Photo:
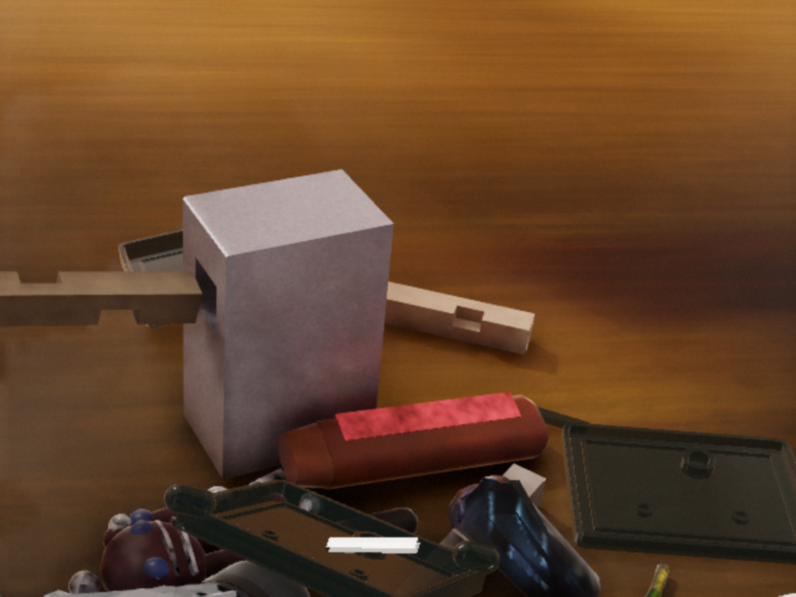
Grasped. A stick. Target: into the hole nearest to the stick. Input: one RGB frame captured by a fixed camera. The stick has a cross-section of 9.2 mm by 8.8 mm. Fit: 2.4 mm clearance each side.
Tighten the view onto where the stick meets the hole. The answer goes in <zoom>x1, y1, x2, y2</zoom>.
<zoom>90, 210, 320, 440</zoom>
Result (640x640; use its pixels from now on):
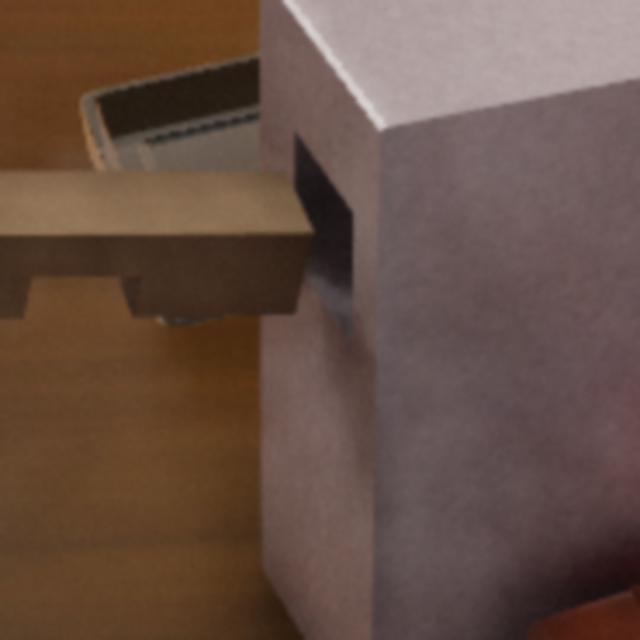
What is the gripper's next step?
Swing the stick's back end 11 degrees down in the image and 2 degrees farther from the camera, pivoting on its leading end. Roll it 4 degrees counterclockwise, as seen from its back end. Move the stick 3.0 mm closer to the camera. Then push it straight in.
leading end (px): (290, 242)
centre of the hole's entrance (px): (323, 236)
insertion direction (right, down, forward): [0.88, -0.19, 0.43]
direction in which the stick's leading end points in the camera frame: [0.89, -0.01, 0.46]
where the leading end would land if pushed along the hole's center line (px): (313, 238)
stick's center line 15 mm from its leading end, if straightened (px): (124, 276)
